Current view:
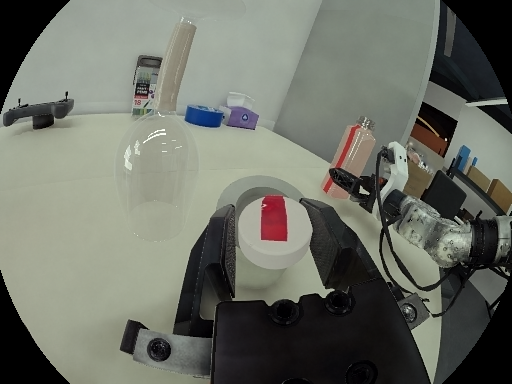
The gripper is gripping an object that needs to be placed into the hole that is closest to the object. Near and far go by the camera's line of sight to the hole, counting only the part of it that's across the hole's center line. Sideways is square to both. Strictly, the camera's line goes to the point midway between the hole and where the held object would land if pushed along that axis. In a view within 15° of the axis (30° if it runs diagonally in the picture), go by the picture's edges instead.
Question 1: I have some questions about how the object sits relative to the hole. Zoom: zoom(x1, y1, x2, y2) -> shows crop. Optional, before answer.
zoom(130, 150, 350, 370)
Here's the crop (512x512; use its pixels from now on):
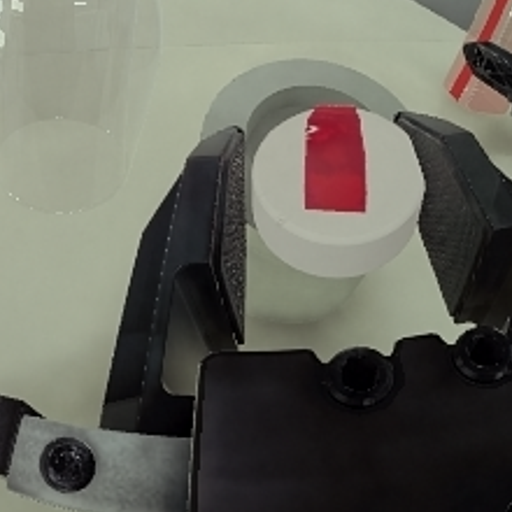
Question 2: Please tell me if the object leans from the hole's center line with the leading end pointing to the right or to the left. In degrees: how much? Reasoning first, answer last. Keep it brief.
Leading end at (336, 201)
10 mm back along its center line: (338, 177)
If it were straight, that would be at (346, 181)
The difference has a component of 8.5 px to the left
At about 4.48 px/mm, that's 8.5 / 4.48 = 1.9 mm
Its tail end leans asin(1.9 / 10) = 11° that way, so its leading end points to the right
So: 11° right
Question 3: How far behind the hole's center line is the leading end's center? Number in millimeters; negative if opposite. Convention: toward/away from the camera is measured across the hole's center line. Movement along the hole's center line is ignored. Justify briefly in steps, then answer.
Leading end at (336, 201), hole at (318, 138)
Gap along the axis ≈ 6.6 mm
Pushed straight in, it lands at (331, 213)
Its miss has a component of 65.8 px toward the viewer
Scale that way ≈ 3.12 px/mm
Offset = 65.8 / 3.12 = 21.1 mm
So: -21.1
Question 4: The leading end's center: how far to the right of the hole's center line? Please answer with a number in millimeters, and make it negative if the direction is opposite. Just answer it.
10.3
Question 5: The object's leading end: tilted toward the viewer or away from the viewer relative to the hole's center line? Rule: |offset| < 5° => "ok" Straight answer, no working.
ok
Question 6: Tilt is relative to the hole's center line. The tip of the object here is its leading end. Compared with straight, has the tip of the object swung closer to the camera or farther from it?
closer
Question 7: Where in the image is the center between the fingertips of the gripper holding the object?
(329, 124)
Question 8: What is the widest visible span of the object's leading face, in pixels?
166
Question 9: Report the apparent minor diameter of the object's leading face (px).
137
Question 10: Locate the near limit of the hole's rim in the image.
(293, 198)
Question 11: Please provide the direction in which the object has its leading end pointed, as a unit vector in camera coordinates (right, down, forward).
[0.03, 0.74, 0.68]
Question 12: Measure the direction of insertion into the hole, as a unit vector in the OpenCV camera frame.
[-0.14, 0.65, 0.74]
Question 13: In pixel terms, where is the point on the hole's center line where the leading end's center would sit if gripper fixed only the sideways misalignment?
(322, 124)
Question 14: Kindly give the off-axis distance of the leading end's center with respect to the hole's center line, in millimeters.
23.5
